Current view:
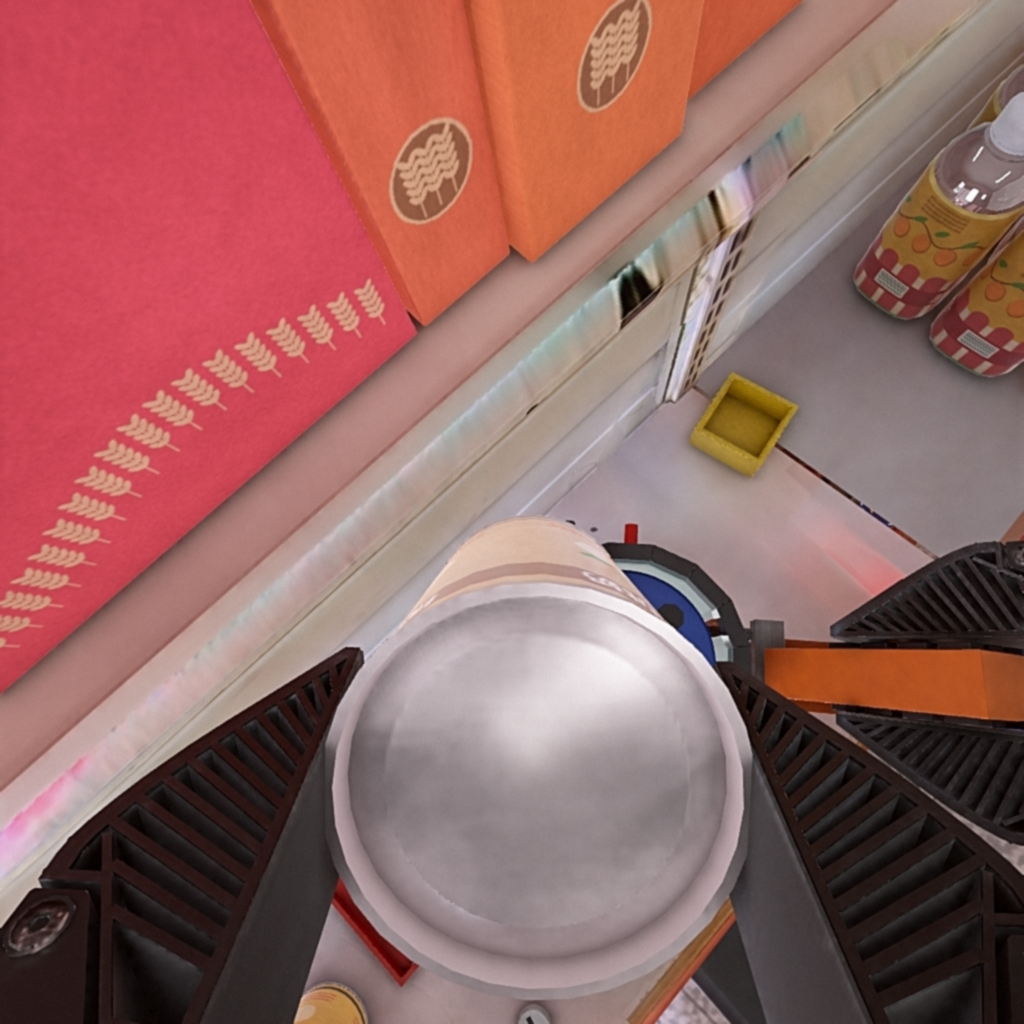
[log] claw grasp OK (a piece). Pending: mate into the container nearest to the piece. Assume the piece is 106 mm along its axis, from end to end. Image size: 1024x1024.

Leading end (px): [530, 610]
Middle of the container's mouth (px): [626, 660]
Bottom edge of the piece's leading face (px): [530, 704]
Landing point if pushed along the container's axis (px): [533, 614]
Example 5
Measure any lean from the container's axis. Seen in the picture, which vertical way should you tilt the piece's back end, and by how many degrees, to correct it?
Up, 19.9°
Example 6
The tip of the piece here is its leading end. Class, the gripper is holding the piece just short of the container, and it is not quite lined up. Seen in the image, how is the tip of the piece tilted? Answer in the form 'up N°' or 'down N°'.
up 19.9°
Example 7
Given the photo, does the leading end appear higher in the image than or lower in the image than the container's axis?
Higher
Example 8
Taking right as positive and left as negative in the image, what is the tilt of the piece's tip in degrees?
-5.3°
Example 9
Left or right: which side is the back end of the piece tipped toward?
Right
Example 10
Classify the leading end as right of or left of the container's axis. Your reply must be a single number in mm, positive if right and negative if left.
-30
